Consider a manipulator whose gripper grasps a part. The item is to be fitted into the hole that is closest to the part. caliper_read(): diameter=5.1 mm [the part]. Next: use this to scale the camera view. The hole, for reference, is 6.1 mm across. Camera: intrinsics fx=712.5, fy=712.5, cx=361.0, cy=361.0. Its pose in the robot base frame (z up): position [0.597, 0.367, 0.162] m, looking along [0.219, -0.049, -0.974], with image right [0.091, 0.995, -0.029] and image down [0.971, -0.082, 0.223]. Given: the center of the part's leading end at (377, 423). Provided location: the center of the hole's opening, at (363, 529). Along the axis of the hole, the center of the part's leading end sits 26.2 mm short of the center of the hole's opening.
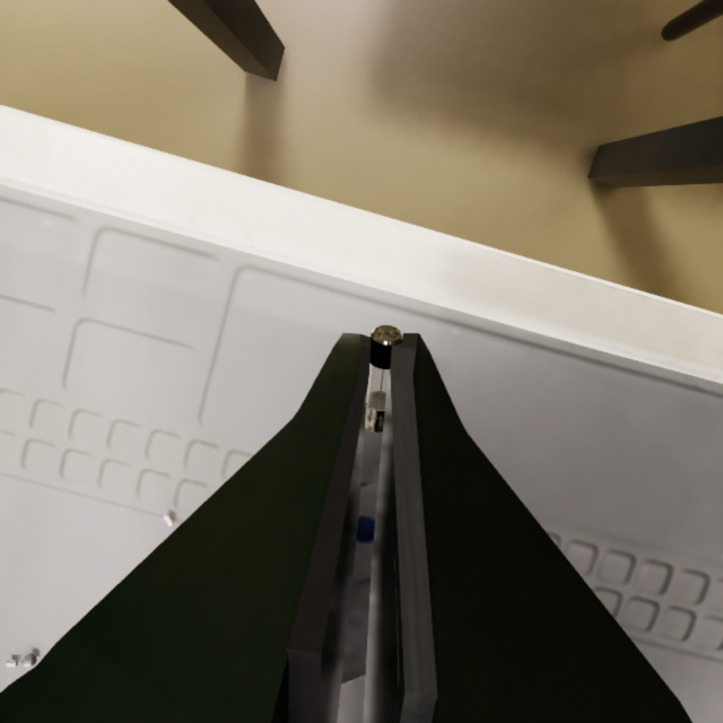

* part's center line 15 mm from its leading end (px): (384, 355)
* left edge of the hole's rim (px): (348, 527)
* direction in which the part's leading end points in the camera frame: [-0.07, 0.78, 0.62]
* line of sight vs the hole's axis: 44 degrees
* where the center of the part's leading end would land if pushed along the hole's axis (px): (365, 529)
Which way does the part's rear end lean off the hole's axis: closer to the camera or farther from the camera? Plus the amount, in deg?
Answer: closer, 5 degrees
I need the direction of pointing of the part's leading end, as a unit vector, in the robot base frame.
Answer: [0.89, -0.16, -0.43]
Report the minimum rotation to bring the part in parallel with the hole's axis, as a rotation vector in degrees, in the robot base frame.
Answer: [-1, -5, 0]
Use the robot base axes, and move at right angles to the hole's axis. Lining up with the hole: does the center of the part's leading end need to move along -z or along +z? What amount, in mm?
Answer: 0.0 mm
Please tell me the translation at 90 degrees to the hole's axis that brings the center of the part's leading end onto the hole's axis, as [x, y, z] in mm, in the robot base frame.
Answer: [-0.1, -0.3, 0.0]
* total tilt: 5 degrees
